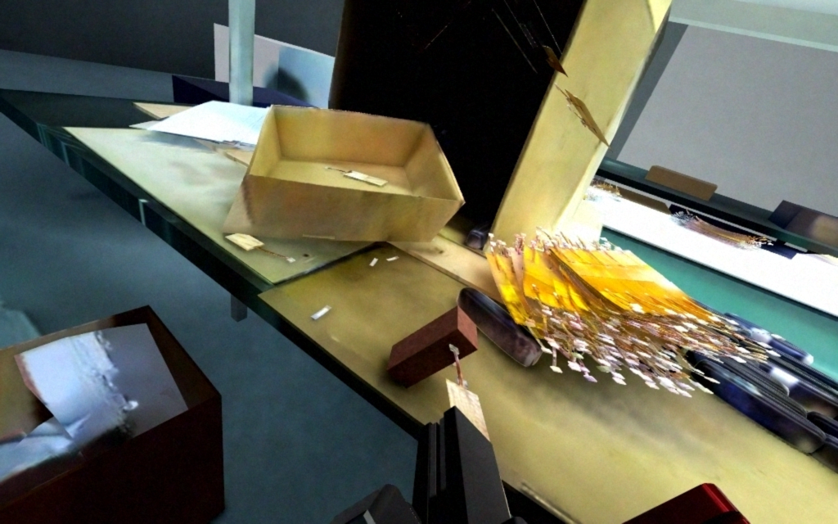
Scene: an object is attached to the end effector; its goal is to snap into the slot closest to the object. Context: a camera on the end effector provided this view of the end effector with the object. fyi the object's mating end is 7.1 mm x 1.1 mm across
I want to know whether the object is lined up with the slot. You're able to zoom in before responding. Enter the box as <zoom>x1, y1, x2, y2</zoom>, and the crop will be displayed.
<zoom>410, 310, 510, 410</zoom>
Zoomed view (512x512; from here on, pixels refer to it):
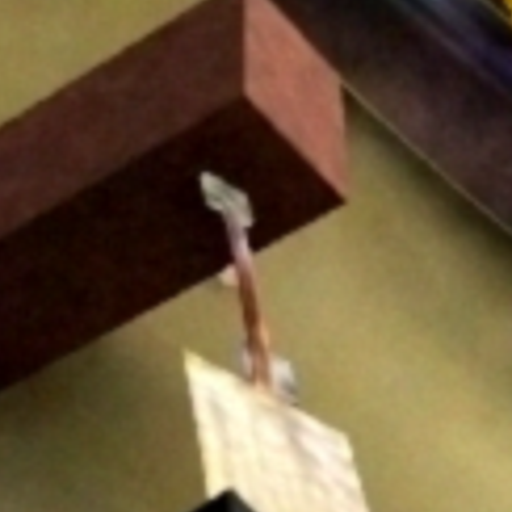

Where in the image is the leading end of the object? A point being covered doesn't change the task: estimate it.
(223, 185)

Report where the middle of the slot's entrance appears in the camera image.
(219, 196)

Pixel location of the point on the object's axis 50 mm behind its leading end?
(281, 455)

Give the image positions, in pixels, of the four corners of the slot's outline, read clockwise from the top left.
(185, 179), (208, 166), (253, 212), (230, 225)

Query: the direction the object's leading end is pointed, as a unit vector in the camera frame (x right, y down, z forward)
[-0.03, -0.35, 0.94]

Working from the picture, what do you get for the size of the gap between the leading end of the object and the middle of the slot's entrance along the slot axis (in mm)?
1.1 mm

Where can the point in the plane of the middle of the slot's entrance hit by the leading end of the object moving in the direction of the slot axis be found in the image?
(223, 179)

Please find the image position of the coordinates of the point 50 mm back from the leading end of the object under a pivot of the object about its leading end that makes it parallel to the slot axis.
(218, 494)

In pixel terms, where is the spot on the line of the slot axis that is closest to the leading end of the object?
(219, 201)

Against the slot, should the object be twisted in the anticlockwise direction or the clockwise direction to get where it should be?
clockwise

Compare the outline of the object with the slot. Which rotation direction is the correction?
Clockwise

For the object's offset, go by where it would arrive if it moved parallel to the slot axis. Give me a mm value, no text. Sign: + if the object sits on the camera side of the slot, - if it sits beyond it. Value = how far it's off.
2.9

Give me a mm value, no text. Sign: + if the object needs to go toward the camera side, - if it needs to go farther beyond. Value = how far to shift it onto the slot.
-2.9

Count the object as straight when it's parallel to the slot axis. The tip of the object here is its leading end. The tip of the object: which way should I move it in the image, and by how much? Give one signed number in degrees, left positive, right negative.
-8°

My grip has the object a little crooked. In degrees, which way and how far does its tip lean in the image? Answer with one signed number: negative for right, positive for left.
8°

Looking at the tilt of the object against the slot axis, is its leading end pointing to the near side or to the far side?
far side

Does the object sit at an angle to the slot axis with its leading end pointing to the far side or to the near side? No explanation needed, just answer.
far side
